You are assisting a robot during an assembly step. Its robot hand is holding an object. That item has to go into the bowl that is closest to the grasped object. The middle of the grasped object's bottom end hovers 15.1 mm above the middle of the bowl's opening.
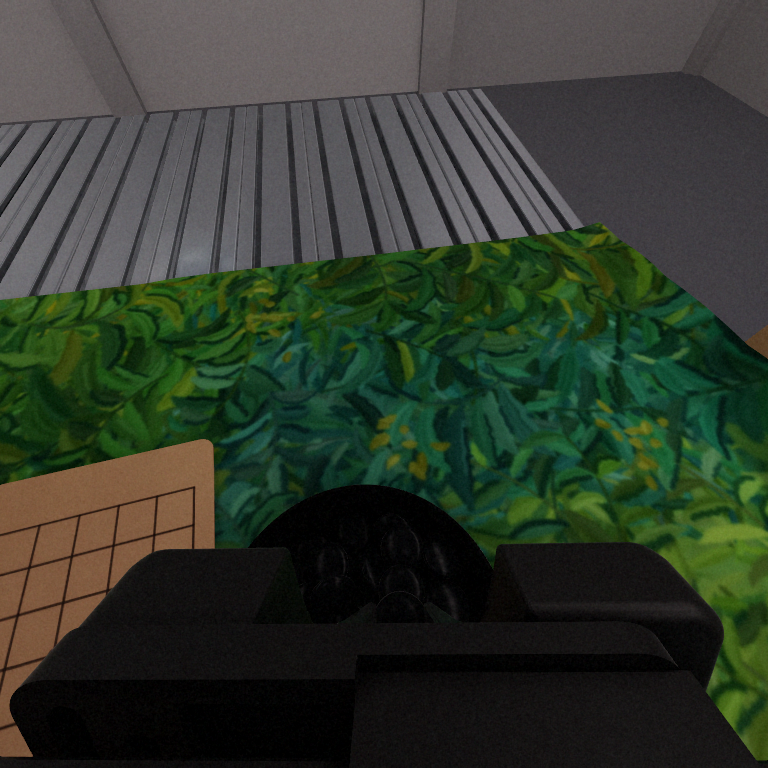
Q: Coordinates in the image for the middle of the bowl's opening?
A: [360, 638]
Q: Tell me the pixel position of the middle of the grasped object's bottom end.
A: [400, 623]
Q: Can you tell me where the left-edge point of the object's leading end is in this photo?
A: [372, 623]
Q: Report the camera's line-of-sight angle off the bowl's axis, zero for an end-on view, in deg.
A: 5
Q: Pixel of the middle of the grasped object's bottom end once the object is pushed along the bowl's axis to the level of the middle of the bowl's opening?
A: [399, 622]
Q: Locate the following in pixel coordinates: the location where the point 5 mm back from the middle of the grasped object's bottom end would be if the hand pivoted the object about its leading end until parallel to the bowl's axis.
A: [401, 624]
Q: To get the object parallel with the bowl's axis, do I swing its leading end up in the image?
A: Yes
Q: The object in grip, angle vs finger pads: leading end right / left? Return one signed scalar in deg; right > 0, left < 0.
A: 0
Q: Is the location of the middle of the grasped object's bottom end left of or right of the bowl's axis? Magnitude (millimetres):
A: 16 mm right
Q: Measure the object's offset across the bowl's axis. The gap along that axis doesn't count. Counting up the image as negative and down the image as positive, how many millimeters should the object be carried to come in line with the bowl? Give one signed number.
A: +6 mm
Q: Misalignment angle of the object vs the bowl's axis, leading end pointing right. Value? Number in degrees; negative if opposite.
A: +3
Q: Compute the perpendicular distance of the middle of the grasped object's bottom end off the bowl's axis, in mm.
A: 17
